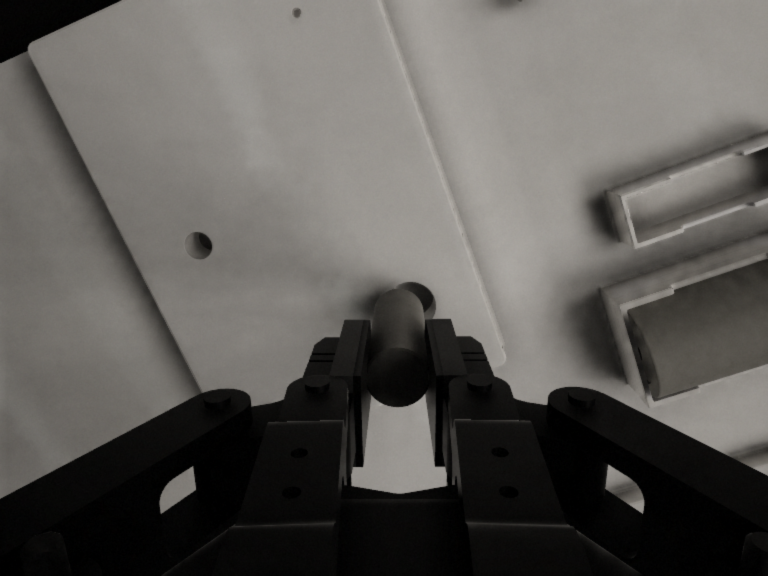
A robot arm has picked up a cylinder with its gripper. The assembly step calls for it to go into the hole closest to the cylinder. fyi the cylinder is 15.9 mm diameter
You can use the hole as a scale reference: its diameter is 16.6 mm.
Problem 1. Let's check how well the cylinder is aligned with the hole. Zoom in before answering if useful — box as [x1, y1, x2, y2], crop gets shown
[320, 250, 460, 390]
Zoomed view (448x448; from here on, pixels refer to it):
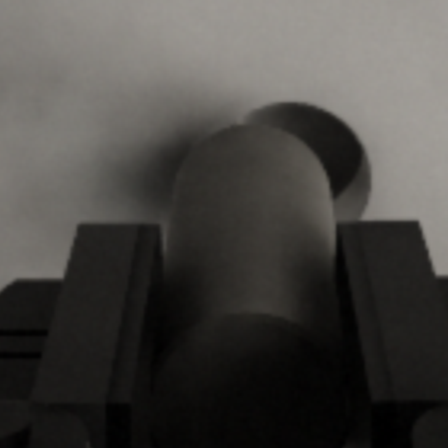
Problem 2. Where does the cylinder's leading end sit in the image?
x=251, y=198
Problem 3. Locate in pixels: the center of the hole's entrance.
x=288, y=180
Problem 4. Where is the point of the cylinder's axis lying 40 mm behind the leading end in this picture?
x=249, y=361
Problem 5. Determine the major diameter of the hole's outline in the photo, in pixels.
161 px
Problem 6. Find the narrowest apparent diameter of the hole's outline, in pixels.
152 px
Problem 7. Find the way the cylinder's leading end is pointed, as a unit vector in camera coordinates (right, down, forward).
[0.03, -0.29, 0.96]
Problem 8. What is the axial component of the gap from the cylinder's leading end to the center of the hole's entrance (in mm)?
6.4 mm
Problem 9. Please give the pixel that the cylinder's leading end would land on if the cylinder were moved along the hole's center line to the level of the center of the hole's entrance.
x=252, y=178
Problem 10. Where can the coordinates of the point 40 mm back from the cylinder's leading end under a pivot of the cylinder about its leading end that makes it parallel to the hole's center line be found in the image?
x=244, y=355
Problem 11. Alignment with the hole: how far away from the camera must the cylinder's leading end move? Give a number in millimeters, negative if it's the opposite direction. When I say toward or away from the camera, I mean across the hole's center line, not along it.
0.2
